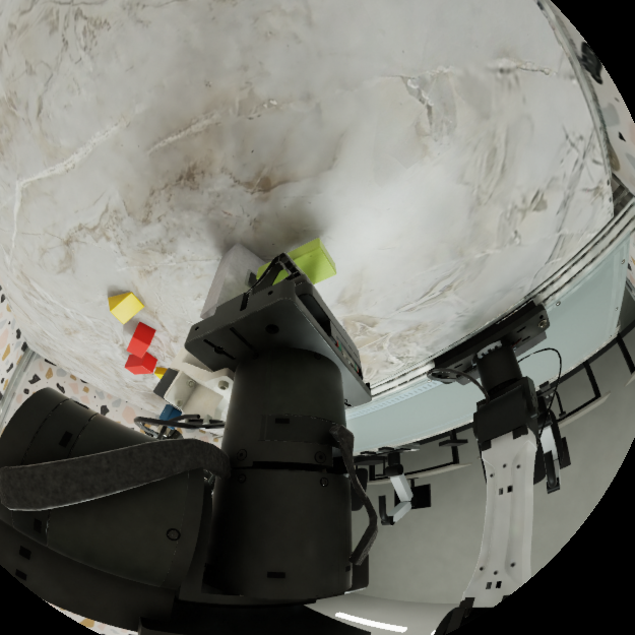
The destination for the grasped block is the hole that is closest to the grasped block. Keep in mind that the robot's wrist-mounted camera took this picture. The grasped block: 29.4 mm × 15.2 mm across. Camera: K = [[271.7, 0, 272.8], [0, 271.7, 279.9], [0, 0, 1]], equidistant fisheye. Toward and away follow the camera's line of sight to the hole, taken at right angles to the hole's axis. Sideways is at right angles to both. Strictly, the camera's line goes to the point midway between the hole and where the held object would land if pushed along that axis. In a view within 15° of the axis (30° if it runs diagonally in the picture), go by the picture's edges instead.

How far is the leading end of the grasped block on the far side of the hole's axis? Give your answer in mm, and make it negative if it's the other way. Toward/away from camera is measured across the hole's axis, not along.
0.2

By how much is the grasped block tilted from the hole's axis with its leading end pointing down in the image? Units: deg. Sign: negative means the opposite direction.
-10

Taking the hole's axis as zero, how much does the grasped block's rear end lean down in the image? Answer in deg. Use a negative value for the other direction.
10

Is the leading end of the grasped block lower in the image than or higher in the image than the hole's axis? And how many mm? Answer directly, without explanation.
0.1 mm lower

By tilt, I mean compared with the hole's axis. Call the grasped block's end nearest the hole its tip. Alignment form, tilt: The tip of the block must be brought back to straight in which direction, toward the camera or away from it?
The tip must be brought back 11° away from the camera.

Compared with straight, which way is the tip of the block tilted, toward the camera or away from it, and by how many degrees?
Toward the camera, 11°

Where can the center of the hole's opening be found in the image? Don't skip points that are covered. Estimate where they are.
(262, 287)

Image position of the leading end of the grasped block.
(266, 284)

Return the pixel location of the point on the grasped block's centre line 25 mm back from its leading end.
(291, 272)

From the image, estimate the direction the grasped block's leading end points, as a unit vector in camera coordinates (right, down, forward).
[-0.83, 0.39, 0.40]

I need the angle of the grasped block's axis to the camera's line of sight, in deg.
65

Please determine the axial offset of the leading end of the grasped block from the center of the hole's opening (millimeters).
4.9

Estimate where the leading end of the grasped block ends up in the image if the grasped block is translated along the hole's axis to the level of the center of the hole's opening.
(263, 287)
